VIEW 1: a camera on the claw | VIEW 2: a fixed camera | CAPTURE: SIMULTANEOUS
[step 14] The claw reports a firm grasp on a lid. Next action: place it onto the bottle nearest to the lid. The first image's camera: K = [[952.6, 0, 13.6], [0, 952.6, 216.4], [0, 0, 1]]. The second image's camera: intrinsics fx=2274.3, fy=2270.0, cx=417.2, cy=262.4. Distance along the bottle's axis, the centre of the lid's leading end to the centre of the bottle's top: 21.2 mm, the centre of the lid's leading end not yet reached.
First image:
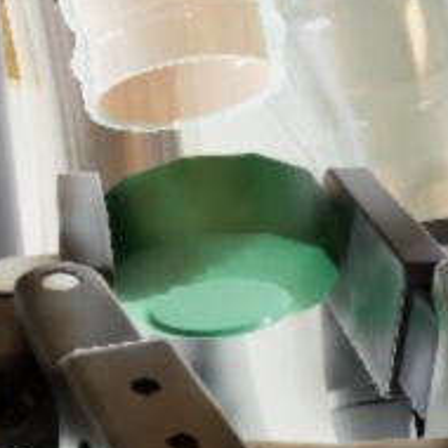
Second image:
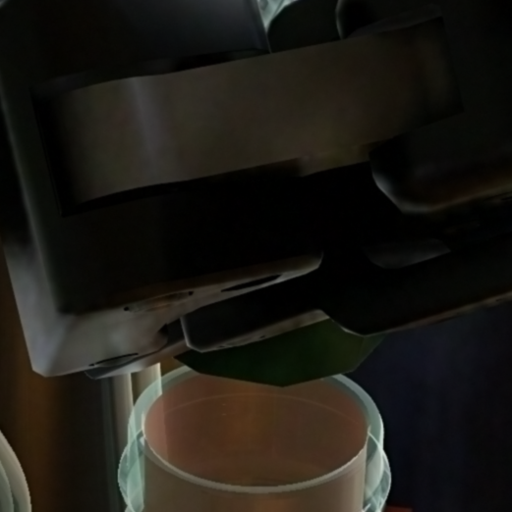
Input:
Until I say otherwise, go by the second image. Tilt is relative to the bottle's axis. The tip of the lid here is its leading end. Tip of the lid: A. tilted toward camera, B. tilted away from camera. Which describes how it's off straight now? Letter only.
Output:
B
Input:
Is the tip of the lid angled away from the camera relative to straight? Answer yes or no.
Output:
yes
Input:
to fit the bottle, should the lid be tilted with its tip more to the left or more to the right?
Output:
right
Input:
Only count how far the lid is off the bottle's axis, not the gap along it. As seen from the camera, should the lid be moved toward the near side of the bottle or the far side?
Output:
near
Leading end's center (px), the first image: (204, 217)
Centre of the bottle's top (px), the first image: (184, 97)
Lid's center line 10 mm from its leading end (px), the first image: (211, 269)
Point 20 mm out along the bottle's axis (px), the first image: (201, 206)
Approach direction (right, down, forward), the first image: [-0.10, -0.96, 0.25]
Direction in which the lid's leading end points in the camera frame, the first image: [-0.02, -0.87, 0.49]
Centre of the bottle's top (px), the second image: (256, 419)
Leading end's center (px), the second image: (244, 277)
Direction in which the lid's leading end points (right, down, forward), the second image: [-0.26, 0.74, 0.62]
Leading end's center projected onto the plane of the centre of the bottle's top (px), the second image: (240, 411)
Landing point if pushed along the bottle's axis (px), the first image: (186, 102)
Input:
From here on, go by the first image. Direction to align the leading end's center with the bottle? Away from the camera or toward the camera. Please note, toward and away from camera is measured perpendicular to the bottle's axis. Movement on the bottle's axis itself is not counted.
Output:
Toward
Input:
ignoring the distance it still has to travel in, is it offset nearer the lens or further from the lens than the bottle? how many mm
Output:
further from the lens, 3.0 mm
